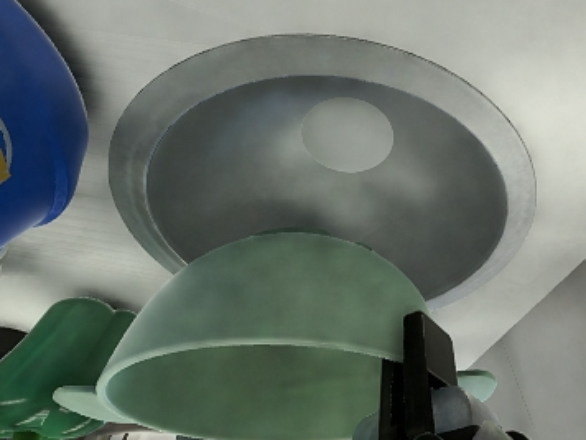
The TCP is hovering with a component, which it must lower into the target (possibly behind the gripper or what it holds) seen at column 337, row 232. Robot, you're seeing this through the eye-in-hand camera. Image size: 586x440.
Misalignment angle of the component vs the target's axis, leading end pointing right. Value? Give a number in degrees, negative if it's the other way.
0
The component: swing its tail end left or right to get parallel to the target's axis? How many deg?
0°
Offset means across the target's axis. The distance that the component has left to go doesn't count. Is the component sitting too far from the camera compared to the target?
Yes
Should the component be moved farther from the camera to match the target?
No
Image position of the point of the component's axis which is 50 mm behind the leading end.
[291, 388]
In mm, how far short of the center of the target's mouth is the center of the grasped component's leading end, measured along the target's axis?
2.6 mm
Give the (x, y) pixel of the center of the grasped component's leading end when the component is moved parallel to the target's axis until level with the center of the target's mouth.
[310, 270]
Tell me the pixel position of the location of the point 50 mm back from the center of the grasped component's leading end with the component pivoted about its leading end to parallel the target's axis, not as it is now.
[292, 388]
